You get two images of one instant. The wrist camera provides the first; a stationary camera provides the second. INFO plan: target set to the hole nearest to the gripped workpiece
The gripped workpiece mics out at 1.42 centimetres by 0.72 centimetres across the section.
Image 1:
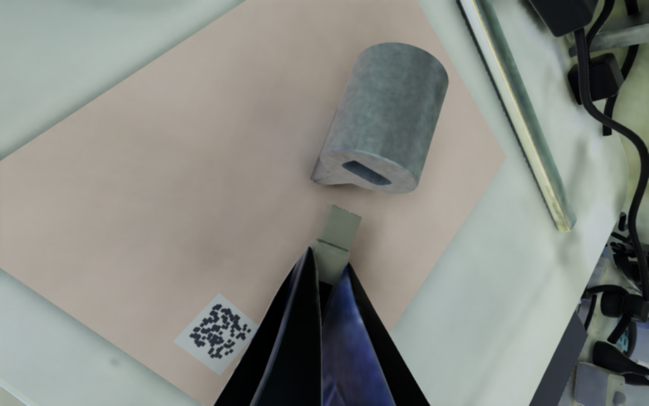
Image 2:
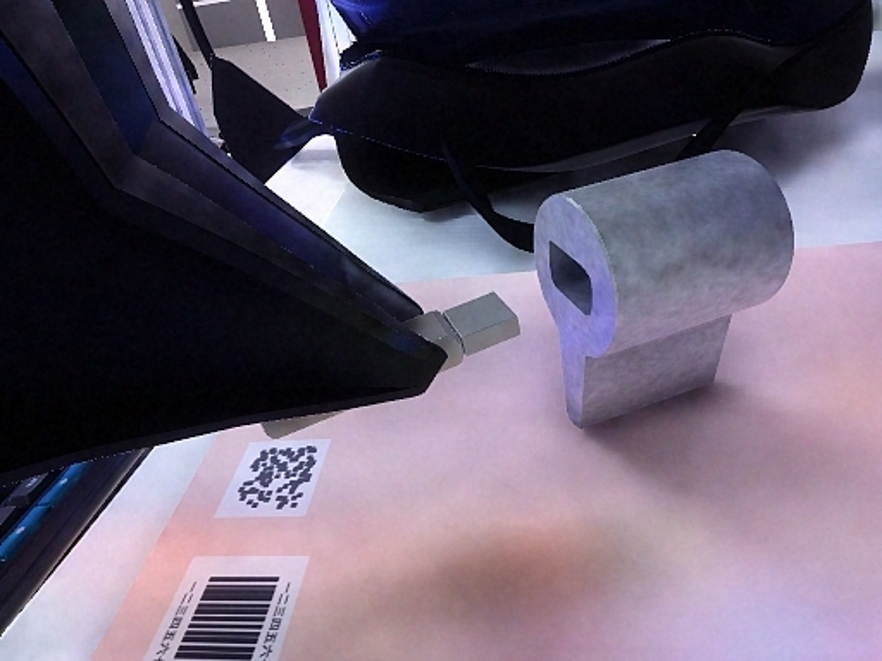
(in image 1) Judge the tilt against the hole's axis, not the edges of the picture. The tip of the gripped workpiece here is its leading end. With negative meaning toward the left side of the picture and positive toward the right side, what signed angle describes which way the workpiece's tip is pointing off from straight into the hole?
+2°
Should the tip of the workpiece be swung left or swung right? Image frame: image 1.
It should be swung left.
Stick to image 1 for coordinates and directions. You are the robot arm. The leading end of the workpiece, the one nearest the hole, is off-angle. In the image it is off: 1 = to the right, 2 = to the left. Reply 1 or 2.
1
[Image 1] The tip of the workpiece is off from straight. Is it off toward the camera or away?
toward
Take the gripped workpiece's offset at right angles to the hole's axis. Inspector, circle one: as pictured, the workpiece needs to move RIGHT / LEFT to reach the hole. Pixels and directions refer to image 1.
Right
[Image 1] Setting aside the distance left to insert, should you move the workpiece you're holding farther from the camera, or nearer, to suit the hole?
Nearer
